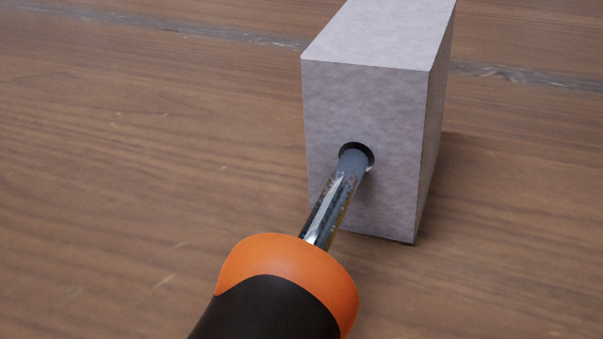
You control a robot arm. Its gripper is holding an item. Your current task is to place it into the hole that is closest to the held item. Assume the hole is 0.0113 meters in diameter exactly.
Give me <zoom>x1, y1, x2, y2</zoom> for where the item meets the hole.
<zoom>290, 100, 410, 220</zoom>
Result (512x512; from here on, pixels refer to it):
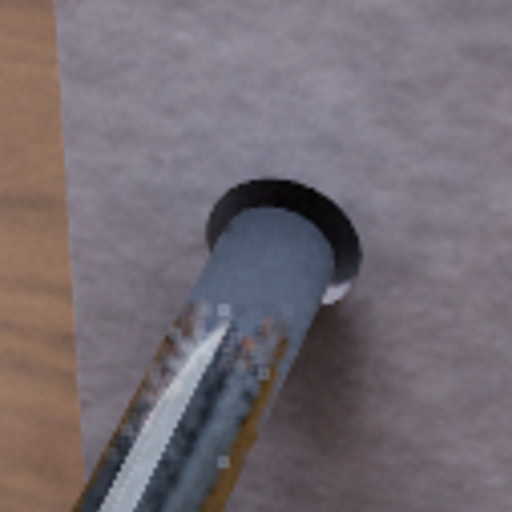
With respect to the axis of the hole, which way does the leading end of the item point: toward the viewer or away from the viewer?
Toward
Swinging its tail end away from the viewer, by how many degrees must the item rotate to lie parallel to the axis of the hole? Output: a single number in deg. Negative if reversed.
-2.7
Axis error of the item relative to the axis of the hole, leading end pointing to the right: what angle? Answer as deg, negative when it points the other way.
0.6
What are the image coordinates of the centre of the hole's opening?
(283, 245)
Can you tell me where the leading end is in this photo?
(278, 253)
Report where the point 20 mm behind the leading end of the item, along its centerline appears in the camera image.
(188, 432)
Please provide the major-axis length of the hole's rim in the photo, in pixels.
160 px
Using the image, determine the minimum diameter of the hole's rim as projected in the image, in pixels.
126 px
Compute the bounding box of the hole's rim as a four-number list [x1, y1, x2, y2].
[206, 178, 361, 310]
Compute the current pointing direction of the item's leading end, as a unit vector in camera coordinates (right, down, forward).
[0.36, -0.59, 0.72]
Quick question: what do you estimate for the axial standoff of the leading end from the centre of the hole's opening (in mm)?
2 mm
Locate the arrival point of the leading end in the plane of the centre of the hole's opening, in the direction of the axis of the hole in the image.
(284, 240)
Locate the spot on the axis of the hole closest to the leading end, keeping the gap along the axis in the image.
(276, 258)
